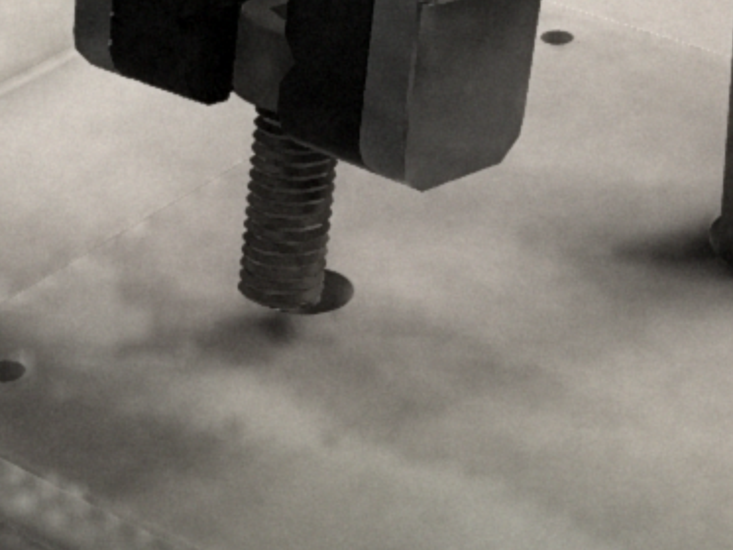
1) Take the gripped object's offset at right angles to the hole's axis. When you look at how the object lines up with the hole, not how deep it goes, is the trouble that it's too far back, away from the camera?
No
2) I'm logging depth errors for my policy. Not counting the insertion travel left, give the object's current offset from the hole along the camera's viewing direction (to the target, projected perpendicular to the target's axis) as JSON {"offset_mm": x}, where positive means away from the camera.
{"offset_mm": -6.7}
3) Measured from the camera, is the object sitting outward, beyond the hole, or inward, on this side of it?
Inward
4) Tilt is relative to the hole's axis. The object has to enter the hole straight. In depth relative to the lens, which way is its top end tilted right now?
Away from the lens
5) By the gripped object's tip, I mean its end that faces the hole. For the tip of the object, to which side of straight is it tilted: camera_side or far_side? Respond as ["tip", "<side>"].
["tip", "camera_side"]
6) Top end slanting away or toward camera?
away
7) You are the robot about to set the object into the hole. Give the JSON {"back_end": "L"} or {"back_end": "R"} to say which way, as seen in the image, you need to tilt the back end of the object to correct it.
{"back_end": "L"}
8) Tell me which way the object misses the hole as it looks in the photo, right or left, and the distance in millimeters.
Left, 2.6 millimeters
